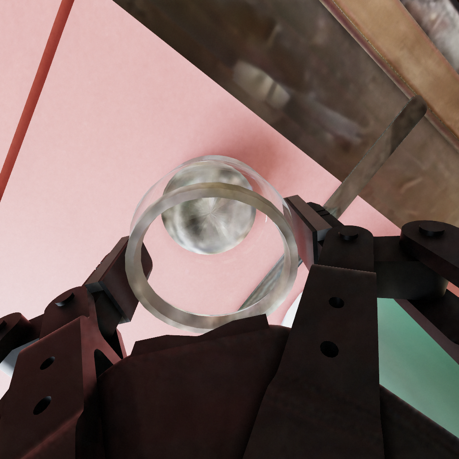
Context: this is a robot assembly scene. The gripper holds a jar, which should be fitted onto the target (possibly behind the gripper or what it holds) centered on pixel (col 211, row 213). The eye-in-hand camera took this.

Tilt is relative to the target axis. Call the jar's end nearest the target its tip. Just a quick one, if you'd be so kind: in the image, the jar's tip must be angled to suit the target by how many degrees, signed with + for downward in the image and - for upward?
+5.7°
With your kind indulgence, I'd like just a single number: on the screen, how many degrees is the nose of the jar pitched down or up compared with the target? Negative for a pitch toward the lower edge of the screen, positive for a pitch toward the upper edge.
+5.7°
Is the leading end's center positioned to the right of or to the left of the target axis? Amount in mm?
2 mm right
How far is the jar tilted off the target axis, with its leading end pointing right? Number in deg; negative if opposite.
5.3
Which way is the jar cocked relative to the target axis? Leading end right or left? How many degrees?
5.3° right
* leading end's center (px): (214, 215)
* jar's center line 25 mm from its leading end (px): (214, 231)
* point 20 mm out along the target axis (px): (213, 220)
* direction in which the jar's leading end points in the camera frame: [-0.06, -0.40, 0.91]
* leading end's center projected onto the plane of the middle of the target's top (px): (213, 211)
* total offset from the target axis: 2 mm
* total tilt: 7.8°
